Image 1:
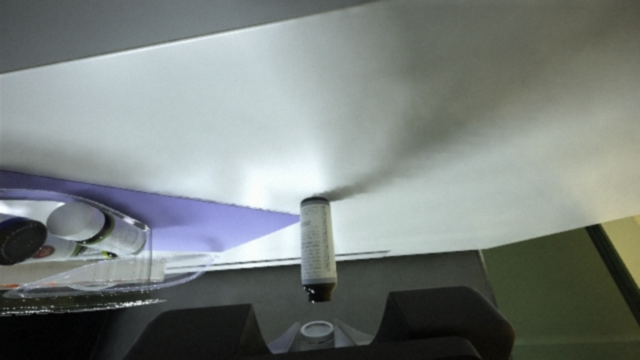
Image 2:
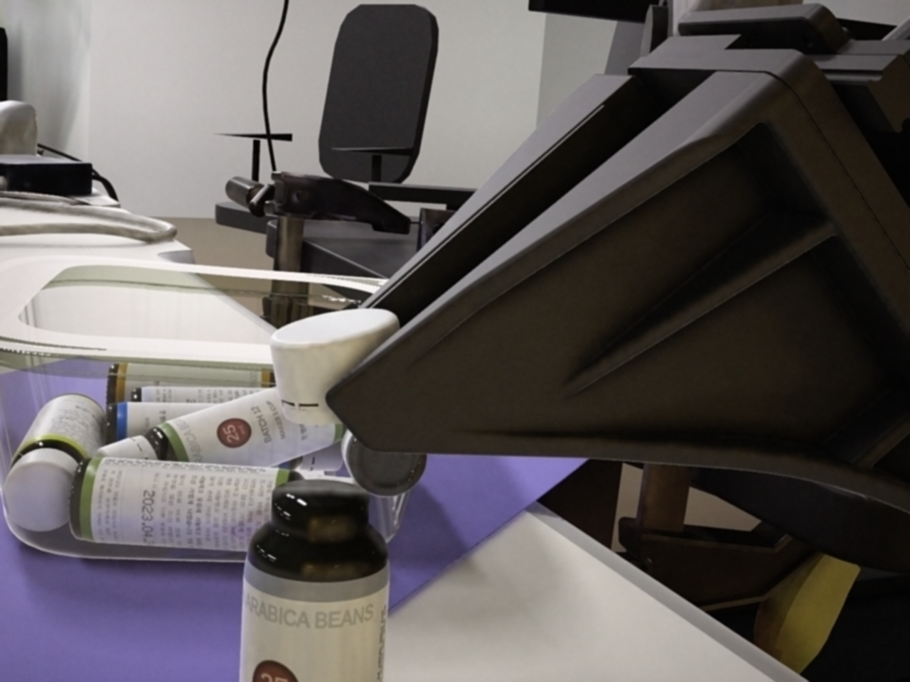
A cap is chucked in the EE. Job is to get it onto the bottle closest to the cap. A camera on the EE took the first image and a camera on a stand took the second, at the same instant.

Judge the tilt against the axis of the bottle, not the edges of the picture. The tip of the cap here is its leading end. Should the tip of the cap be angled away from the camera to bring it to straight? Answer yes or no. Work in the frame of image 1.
yes
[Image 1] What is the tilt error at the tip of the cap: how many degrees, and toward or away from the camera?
13.4° toward the camera
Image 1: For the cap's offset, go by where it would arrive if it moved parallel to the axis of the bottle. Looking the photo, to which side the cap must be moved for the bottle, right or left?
Right
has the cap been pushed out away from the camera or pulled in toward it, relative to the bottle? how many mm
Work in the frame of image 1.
pulled in toward the camera, 4.1 mm
